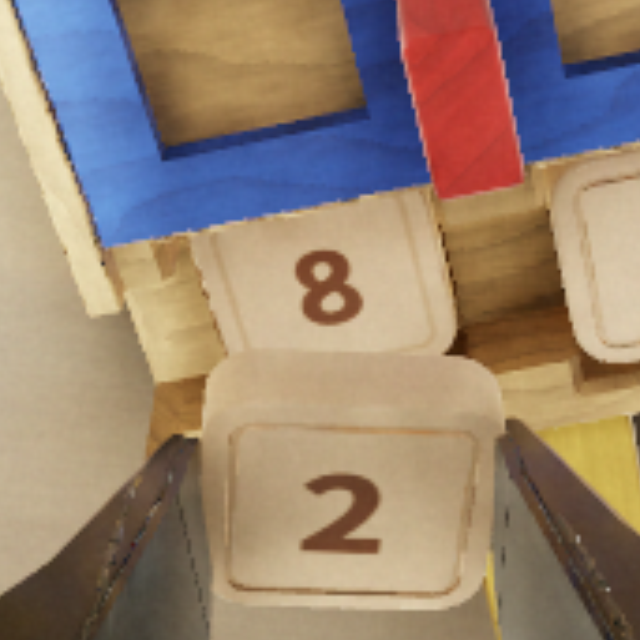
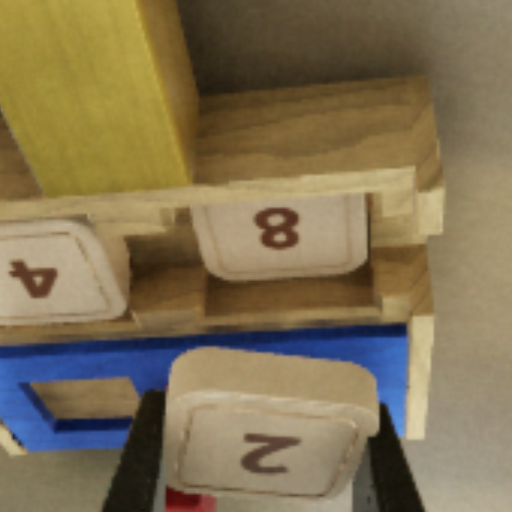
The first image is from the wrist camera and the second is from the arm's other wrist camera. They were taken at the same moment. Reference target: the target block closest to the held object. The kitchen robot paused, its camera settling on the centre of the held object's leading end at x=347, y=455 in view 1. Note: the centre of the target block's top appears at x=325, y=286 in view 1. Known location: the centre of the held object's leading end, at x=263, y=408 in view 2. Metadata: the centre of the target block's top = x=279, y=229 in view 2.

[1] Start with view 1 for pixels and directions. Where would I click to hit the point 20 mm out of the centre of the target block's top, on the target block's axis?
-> x=324, y=394
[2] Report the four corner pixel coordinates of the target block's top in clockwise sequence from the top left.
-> x=174, y=210, x=418, y=160, x=466, y=358, x=239, y=401
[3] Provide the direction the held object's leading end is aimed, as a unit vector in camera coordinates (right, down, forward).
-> [-0.02, -0.56, 0.83]
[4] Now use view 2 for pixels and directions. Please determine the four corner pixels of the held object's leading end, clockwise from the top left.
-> x=174, y=341, x=385, y=363, x=335, y=464, x=158, y=447
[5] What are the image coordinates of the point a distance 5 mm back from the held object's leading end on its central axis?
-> x=263, y=439
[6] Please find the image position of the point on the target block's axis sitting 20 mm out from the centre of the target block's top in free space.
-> x=280, y=334
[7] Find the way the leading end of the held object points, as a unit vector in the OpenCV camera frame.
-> [0.02, -0.77, 0.63]
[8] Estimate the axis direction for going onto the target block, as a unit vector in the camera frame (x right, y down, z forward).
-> [0.02, -0.83, 0.56]
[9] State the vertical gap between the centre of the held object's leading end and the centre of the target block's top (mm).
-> 31.7 mm
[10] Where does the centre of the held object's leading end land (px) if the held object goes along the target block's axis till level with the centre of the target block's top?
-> x=264, y=235
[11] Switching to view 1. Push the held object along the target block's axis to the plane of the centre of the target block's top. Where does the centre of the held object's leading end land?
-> x=344, y=273
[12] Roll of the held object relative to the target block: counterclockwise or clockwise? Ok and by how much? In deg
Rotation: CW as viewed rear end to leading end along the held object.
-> Clockwise, 17°
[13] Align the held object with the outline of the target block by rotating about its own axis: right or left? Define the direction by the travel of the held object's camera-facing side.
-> Left
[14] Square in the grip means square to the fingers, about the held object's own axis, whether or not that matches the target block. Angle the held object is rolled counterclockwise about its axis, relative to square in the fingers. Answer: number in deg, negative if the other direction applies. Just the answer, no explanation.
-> -6
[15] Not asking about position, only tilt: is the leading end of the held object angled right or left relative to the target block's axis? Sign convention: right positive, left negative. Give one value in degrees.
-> 0
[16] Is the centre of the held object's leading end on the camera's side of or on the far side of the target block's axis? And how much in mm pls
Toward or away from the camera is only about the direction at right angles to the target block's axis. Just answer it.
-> Camera's side, 1.8 mm
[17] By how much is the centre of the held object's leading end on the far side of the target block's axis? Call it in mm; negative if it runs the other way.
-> -1.8
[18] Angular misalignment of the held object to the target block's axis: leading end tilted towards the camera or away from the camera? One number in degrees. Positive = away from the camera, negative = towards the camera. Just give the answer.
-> -5
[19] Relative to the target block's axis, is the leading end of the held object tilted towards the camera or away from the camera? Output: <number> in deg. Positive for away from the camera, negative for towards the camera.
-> -5
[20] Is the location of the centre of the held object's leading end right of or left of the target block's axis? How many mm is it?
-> Right, 2.3 mm
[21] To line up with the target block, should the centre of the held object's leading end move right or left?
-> Left
